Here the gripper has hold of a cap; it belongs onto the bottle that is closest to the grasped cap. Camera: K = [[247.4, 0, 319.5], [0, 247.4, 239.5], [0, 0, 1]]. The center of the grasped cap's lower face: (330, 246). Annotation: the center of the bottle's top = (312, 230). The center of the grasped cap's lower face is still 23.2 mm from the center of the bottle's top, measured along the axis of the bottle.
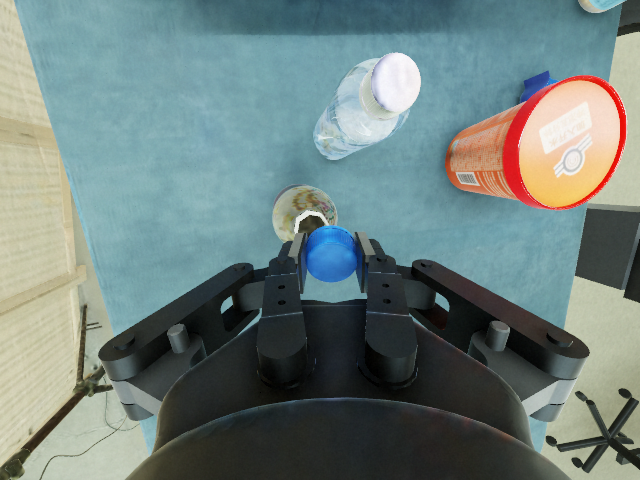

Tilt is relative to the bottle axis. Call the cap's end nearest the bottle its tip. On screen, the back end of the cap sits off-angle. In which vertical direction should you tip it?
Up

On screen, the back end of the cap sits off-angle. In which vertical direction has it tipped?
Down

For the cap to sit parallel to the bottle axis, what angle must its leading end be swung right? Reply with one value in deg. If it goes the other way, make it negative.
-9

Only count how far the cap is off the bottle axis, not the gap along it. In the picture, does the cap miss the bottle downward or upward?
It misses downward in the picture.

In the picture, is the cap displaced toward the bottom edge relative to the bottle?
Yes
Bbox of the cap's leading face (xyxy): [306, 225, 354, 265]
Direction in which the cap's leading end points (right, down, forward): [0.01, -0.53, 0.85]
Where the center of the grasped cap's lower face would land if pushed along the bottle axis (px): (324, 238)
